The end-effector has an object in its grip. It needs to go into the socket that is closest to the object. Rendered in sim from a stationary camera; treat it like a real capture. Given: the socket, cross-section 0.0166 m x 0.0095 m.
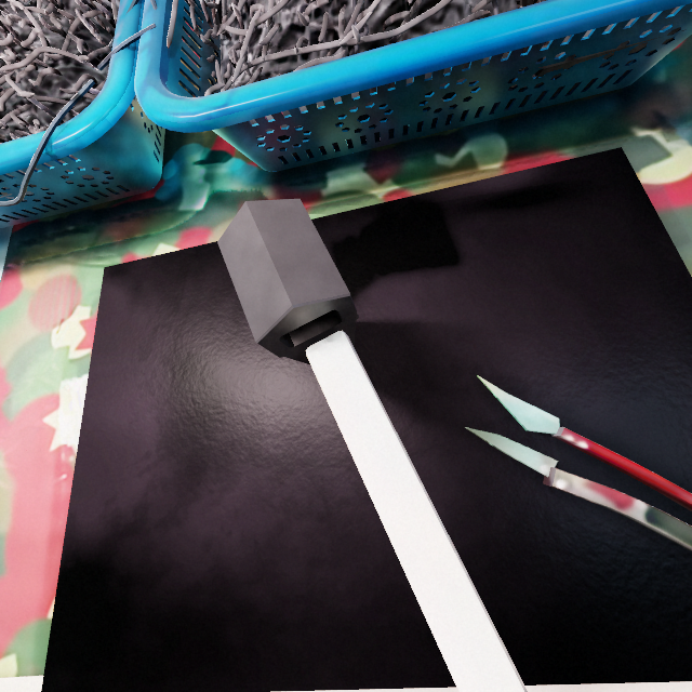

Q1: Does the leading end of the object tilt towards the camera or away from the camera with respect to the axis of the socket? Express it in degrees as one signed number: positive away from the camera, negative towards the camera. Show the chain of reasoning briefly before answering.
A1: If it were straight, the object would be seen about 68° from end-on
It's seen about 71° from end-on
Its back end leans 71 - 68 = 3° away from the camera, so its leading end points towards the camera
=> -3
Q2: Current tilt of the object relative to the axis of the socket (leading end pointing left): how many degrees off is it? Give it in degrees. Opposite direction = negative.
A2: +1
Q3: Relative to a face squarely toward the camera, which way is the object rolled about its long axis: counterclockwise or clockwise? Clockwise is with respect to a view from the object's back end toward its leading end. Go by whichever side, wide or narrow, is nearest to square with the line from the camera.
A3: counterclockwise
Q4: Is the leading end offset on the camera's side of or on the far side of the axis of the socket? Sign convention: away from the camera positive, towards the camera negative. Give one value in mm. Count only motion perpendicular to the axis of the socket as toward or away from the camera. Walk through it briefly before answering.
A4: Leading end at (324, 340), socket at (312, 329)
Gap along the axis ≈ 3.2 mm
Pushed straight in, it lands at (320, 330)
Its miss has a component of 3.9 px away from the camera
Scale that way ≈ 1.54 px/mm
Offset = 3.9 / 1.54 = 2.5 mm
=> +2.5
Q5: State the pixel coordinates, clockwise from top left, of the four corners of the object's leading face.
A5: (302, 348), (342, 327), (346, 332), (308, 352)
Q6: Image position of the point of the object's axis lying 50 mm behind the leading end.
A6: (417, 533)
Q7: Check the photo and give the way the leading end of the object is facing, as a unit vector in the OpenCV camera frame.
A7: [-0.43, -0.86, 0.28]
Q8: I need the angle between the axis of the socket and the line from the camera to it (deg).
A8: 66 degrees
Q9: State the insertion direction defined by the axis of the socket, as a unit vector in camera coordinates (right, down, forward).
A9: [-0.42, -0.85, 0.33]
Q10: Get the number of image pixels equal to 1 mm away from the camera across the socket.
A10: 1.6
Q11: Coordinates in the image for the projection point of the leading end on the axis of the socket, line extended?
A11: (316, 339)
